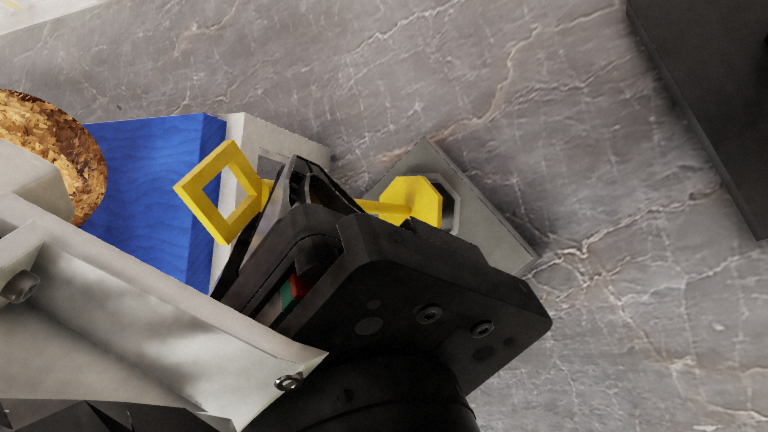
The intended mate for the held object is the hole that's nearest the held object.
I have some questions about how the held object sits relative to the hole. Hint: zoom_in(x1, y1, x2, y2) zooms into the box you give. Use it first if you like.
zoom_in(160, 90, 450, 380)
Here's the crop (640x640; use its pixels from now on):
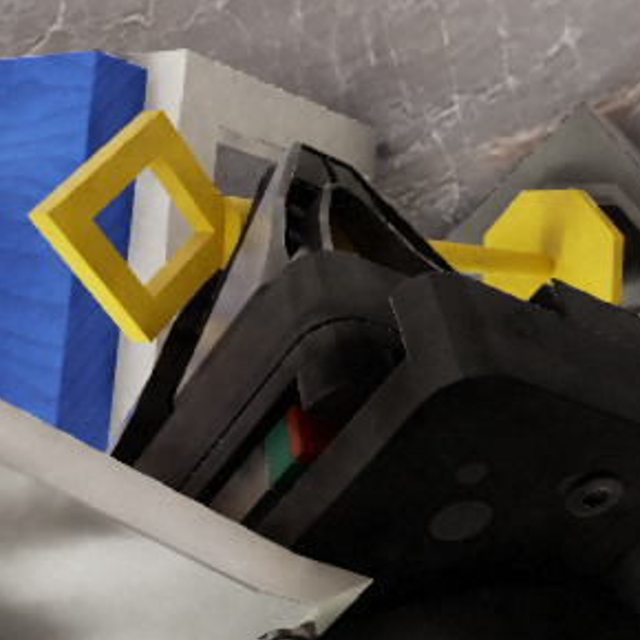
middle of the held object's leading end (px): [555, 267]
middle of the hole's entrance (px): [574, 272]
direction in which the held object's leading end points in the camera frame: [0.57, 0.04, 0.82]
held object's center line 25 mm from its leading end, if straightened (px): [512, 255]
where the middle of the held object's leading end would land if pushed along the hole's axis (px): [563, 269]
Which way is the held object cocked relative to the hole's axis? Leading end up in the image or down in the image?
up
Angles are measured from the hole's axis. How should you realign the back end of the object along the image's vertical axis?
Tilt it up
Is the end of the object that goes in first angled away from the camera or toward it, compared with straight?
toward
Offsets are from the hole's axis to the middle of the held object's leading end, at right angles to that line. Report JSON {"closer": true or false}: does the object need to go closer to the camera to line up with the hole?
{"closer": true}
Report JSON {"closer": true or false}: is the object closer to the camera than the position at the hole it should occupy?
{"closer": false}
